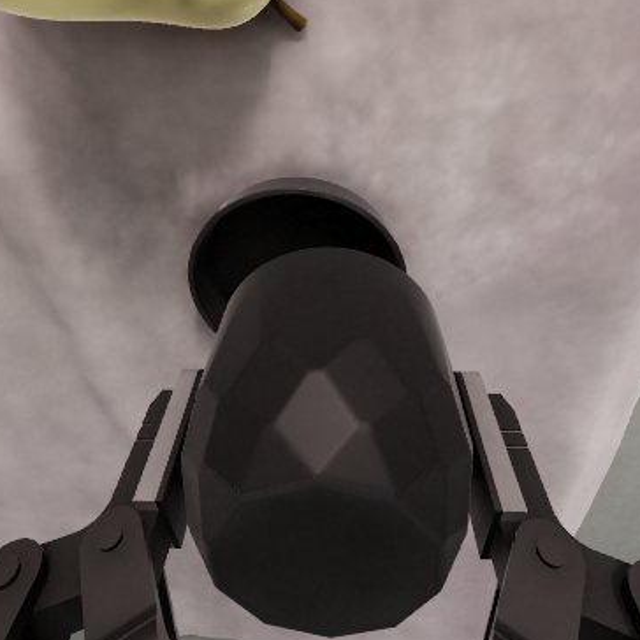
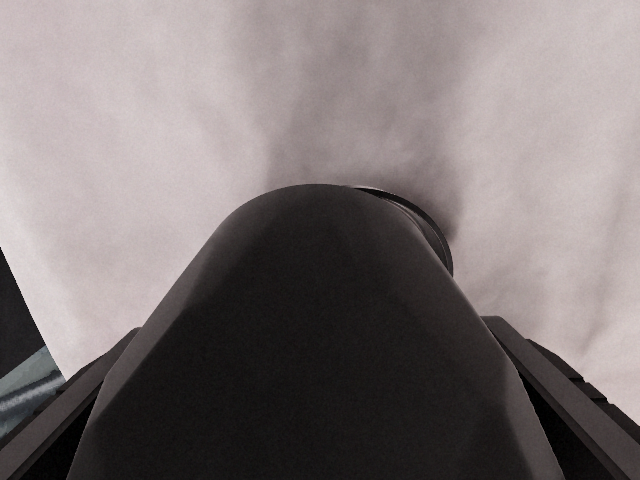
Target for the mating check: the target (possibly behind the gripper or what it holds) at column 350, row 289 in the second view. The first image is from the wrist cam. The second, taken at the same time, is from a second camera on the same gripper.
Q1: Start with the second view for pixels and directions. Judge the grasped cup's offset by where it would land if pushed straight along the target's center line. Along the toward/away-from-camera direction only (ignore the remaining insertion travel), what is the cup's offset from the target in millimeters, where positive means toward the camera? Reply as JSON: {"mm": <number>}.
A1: {"mm": 10.4}
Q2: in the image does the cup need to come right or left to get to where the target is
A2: right
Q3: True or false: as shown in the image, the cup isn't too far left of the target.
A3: False
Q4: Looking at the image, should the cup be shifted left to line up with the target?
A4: No
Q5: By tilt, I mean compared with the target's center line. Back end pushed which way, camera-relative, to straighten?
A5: Toward the camera.
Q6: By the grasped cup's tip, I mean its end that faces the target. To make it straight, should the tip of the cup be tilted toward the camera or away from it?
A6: The tip should be tilted 6° away from the camera.
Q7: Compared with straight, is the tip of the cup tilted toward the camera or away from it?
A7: The tip is tilted 6° toward the camera.
